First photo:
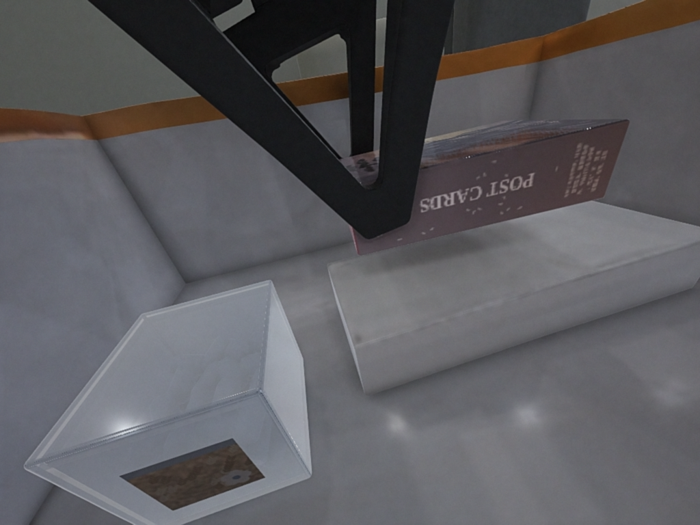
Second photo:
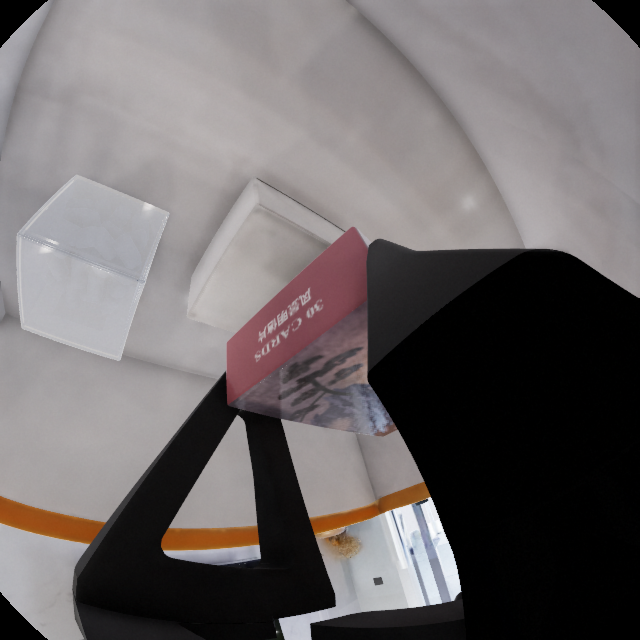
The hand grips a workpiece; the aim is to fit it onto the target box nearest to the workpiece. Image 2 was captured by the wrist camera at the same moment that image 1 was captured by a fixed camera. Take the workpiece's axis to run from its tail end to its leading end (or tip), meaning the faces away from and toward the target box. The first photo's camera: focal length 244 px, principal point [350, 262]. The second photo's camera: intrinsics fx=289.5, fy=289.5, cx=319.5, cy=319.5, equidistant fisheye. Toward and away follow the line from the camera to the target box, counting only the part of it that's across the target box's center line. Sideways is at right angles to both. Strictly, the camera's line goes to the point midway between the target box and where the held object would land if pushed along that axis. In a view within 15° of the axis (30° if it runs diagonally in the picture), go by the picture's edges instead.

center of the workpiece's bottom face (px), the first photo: [444, 204]
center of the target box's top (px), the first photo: [499, 249]
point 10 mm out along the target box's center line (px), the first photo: [503, 227]
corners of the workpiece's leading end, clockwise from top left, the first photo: [343, 208], [499, 170], [606, 199], [358, 258]
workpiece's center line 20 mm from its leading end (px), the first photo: [444, 153]
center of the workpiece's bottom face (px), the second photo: [364, 340]
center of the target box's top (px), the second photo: [360, 328]
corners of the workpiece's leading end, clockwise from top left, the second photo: [224, 341], [352, 222], [460, 338], [369, 396]
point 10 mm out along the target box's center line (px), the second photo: [367, 345]
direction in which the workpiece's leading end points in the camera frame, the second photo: [-0.20, -0.73, 0.65]
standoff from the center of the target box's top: 0.0217 m
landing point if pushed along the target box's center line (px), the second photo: [347, 299]
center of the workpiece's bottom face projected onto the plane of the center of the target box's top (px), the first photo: [443, 249]
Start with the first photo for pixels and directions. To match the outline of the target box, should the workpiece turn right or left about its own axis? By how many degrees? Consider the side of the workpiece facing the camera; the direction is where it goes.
right, 7 deg
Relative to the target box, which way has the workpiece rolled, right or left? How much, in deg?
left, 7 deg
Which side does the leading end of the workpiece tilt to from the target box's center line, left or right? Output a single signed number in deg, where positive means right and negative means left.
2
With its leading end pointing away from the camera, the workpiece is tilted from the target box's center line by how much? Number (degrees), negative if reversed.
1
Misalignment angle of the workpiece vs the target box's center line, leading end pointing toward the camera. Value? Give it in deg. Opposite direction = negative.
-1
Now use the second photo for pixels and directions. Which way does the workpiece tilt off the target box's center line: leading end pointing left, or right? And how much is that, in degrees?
right, 1 deg
